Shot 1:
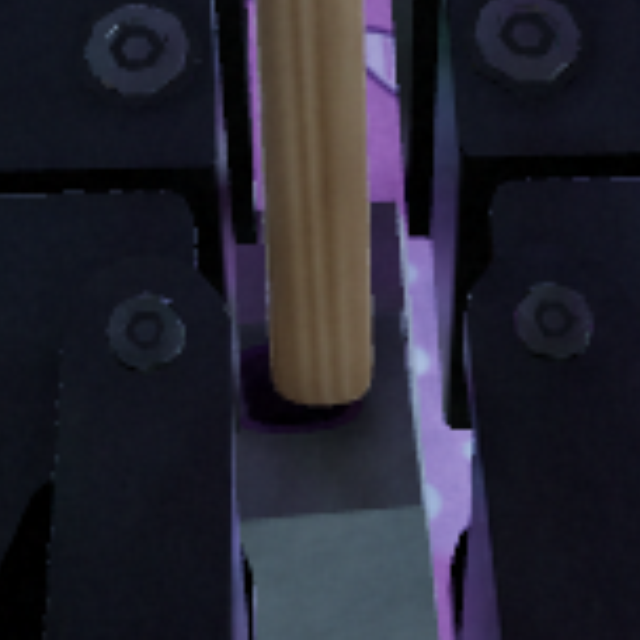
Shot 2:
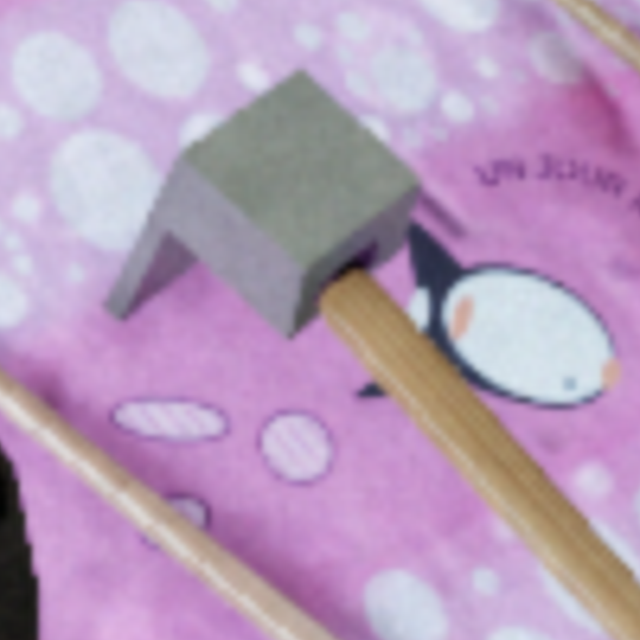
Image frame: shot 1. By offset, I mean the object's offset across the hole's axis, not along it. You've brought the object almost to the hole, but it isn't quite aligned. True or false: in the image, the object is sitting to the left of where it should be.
False
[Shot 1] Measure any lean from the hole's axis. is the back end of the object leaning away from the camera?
yes
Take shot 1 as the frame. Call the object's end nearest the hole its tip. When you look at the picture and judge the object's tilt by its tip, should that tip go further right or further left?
The tip should go further right.
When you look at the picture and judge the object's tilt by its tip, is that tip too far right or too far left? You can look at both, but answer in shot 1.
The tip is too far left.
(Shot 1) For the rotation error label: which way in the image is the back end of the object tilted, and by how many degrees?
Right, 4°
